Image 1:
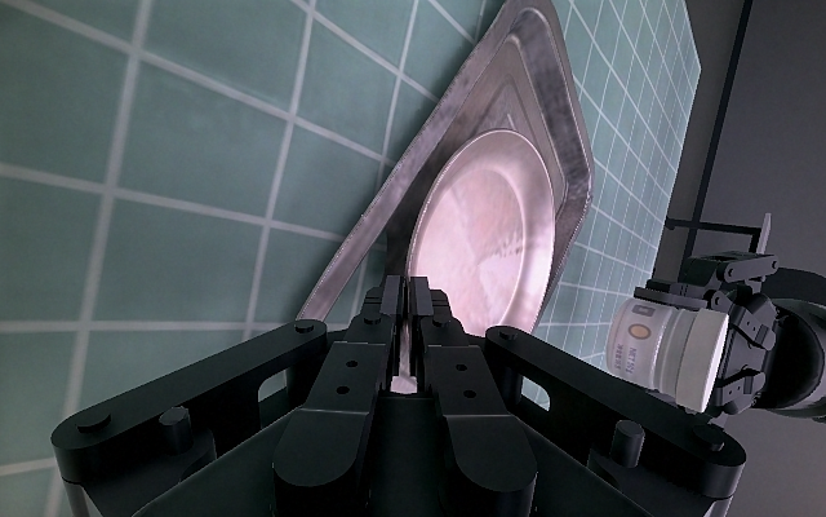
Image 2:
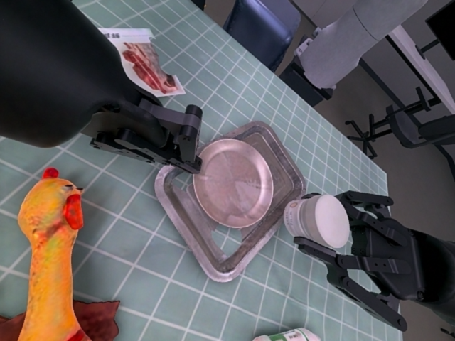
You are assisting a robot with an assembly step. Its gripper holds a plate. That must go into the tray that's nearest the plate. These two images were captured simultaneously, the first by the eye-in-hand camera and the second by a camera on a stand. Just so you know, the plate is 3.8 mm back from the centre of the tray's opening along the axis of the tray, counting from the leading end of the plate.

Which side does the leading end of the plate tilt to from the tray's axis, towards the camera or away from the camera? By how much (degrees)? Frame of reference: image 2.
Towards, 1°

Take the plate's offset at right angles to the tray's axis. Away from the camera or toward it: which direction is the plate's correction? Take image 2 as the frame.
Away from the camera.

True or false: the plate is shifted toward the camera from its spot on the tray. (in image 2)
True

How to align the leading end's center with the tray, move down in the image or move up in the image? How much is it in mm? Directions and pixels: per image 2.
Down, 11 mm

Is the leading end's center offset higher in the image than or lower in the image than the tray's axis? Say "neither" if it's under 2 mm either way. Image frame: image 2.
Higher
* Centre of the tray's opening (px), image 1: [497, 249]
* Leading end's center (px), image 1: [476, 264]
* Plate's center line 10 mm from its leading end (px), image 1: [493, 268]
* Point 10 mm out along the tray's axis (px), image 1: [512, 252]
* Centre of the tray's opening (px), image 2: [247, 183]
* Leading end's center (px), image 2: [234, 181]
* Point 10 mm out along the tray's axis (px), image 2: [250, 182]
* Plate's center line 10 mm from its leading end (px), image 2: [237, 180]
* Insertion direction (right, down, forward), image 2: [-0.40, 0.27, 0.88]
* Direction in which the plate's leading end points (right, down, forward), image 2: [-0.42, 0.27, 0.87]
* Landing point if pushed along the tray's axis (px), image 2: [233, 182]
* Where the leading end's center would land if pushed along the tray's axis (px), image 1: [471, 263]

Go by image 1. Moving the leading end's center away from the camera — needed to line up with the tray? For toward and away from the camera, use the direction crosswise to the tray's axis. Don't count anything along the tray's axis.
Yes

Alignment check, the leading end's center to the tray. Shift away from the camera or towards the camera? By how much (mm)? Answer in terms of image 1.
Away, 24 mm
